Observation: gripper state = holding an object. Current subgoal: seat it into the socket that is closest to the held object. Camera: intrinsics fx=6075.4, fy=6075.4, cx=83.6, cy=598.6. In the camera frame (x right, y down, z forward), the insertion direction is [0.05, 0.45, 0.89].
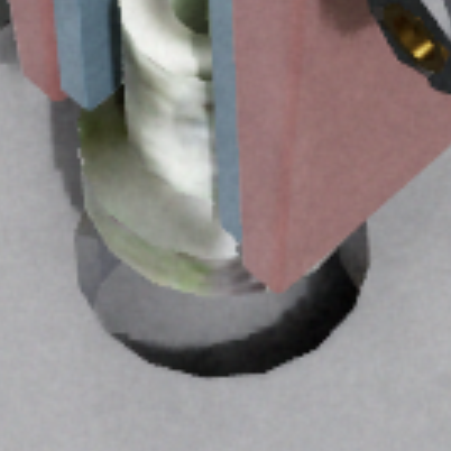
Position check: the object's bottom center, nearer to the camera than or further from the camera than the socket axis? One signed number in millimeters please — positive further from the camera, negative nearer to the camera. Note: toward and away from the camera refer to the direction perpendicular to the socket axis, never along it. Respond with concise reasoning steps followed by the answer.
Bottom at (224, 172), socket at (222, 247)
Gap along the axis ≈ 8.9 mm
Pushed straight in, it lands at (227, 225)
Its miss has a component of 21.4 px further from the camera
Scale that way ≈ 10.3 px/mm
Offset = 21.4 / 10.3 = 2.1 mm
So: +2.1
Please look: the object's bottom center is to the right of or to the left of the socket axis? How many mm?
0.6 mm right
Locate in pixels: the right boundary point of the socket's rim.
(372, 238)
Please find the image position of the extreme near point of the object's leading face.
(232, 298)
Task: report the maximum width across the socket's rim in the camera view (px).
298
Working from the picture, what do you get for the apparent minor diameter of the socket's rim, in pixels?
255
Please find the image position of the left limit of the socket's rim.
(72, 257)
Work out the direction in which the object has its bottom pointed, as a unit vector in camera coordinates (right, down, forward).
[0.04, 0.45, 0.89]
